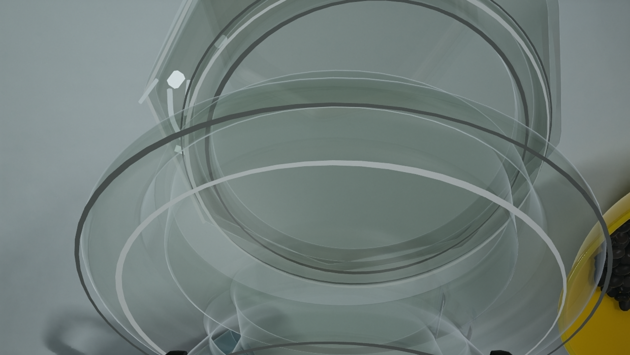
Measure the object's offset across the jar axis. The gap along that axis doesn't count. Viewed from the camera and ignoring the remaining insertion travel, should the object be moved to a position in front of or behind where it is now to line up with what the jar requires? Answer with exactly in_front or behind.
behind

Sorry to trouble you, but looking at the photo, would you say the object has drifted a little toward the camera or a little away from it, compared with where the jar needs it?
toward

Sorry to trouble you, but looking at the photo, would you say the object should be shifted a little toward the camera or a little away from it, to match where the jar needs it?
away

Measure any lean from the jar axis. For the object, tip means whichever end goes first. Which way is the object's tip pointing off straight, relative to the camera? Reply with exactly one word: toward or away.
toward

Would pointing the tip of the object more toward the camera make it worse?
Yes

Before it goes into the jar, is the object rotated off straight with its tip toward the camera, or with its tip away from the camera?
It's rotated with its tip toward the camera.

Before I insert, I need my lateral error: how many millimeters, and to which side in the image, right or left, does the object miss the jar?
8 mm, left

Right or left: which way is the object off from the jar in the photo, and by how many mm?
Left, 8 mm

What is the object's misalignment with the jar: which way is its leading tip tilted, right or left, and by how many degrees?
Right, 5 degrees

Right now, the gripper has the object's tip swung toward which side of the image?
Right

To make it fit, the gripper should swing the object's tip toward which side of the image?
Left
